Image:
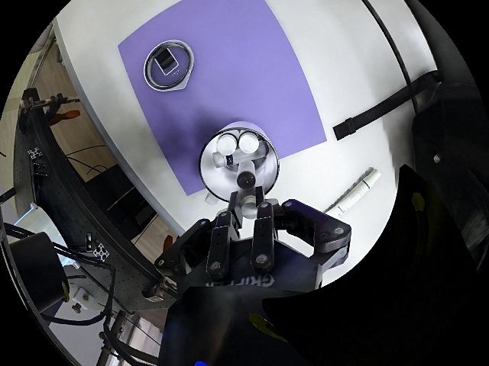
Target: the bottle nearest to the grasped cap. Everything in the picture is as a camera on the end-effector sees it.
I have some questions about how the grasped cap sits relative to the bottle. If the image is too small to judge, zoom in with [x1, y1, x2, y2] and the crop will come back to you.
[200, 130, 300, 230]
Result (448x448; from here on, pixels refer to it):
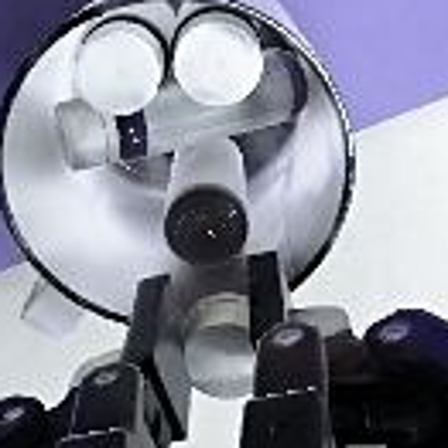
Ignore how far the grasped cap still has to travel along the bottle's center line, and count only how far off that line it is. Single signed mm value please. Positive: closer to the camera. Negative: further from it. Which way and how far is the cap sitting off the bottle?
-10
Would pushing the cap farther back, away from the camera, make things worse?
Yes
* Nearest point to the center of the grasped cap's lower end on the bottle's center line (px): [203, 293]
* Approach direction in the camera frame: [0.02, -0.40, 0.91]
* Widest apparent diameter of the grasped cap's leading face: 91 px
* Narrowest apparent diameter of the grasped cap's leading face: 76 px
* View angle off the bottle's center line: 24°
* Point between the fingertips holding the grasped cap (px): [218, 300]
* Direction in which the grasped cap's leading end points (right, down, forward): [0.03, -0.42, 0.91]
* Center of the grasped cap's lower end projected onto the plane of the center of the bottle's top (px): [226, 276]
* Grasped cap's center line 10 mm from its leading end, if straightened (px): [227, 354]
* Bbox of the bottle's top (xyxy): [175, 214, 235, 269]
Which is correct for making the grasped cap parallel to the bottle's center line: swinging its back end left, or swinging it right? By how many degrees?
Right, 1°
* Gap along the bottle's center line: 29 mm
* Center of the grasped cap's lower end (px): [227, 332]
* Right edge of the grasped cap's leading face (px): [272, 332]
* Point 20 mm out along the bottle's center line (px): [204, 275]
